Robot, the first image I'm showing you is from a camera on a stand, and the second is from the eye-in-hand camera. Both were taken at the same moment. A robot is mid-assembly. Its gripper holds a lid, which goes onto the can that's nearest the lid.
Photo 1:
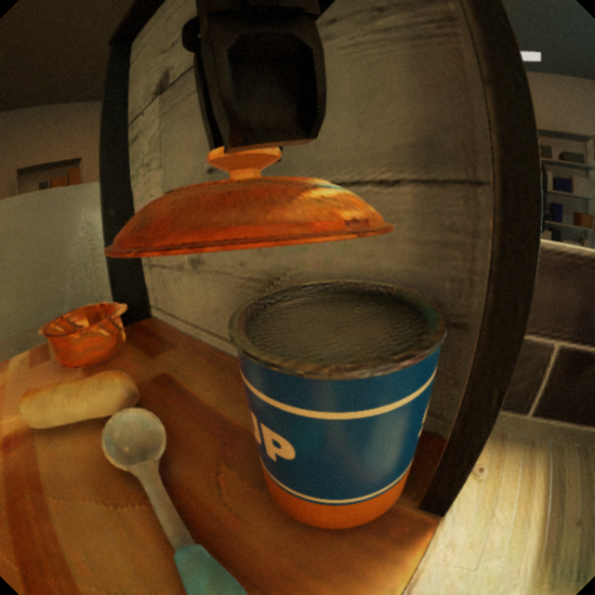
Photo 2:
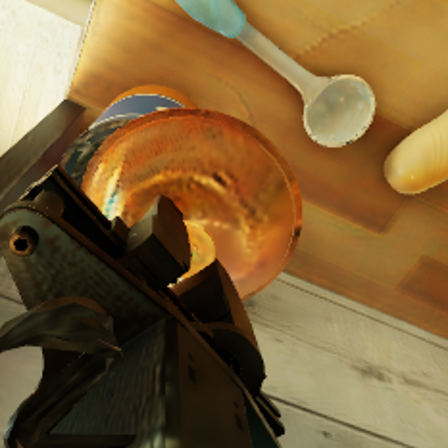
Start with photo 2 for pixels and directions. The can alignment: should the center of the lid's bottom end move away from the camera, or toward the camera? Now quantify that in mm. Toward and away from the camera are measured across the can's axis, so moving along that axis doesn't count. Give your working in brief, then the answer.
Photo 2: leading end at [189, 220], can at [133, 199]
Photo 1: leading end at [248, 229], can at [337, 308]
Let g be the gap along the axis, d the offset away from photo 2's camera, and s the offset to the right in photo 2
s ≈ 24.0 mm
In photo 2 it looks -0.6 mm out along the axis: 0.42 g + 0.9 d - 0.12 s = -0.6
In photo 1 it looks 24.0 mm out along the axis: 0.93 g + 0.34 d + 0.14 s = 24.0
Solving: g = 25.6 mm, d = -9.4 mm
Answer: 9.4 mm away
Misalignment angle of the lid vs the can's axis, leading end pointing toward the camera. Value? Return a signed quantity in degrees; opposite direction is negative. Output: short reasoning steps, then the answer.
If it were straight, the lid would be seen about 25° from end-on
It's seen about 27° from end-on
Its back end leans 27 - 25 = 2° away from the camera, so its leading end points toward the camera
Answer: 2
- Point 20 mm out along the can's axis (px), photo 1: [335, 244]
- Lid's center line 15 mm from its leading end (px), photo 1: [245, 180]
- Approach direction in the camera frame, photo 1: [0.07, 0.94, 0.33]
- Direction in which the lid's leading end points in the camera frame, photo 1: [0.04, 0.95, 0.32]
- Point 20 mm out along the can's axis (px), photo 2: [125, 218]
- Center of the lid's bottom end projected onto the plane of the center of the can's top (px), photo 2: [192, 195]
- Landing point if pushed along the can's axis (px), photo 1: [257, 309]
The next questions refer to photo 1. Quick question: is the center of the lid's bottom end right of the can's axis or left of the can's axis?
Left
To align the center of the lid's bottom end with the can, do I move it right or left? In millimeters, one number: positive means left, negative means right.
-25.3
